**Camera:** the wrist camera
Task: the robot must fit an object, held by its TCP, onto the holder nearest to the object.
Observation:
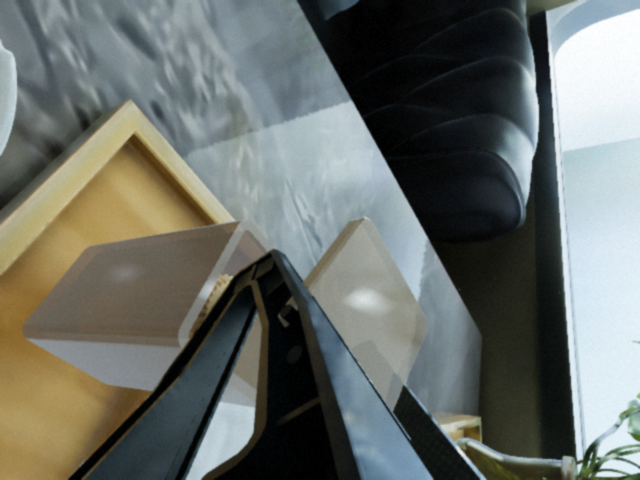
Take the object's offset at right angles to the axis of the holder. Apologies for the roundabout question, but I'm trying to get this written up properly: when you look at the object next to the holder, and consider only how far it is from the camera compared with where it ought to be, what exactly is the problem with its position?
It's too far from the camera

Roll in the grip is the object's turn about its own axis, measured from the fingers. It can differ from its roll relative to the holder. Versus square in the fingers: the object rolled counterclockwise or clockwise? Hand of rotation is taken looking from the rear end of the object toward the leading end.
clockwise

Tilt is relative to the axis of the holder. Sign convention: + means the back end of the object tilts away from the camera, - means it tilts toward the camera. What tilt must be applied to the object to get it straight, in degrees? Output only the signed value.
+10.0

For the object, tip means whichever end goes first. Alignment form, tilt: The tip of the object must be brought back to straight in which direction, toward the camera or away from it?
The tip must be brought back 10.0° toward the camera.

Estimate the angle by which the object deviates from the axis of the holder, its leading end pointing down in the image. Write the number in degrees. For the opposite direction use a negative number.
0.5

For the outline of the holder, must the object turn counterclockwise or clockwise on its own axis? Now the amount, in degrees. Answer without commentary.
counterclockwise, 12.6 degrees

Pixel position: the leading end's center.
(358, 325)

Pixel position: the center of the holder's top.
(258, 314)

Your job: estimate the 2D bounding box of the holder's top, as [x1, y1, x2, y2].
[171, 211, 314, 416]

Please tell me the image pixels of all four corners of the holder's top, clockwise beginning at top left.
(244, 211), (314, 296), (271, 416), (171, 342)

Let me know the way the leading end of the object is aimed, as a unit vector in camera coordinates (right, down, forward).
[-0.73, 0.13, 0.67]

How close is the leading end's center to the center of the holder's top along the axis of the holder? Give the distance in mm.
28.9 mm

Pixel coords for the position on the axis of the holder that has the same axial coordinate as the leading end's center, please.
(351, 313)

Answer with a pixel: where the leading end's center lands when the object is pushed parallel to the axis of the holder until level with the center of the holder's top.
(266, 324)

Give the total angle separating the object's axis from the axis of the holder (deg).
10.0 degrees
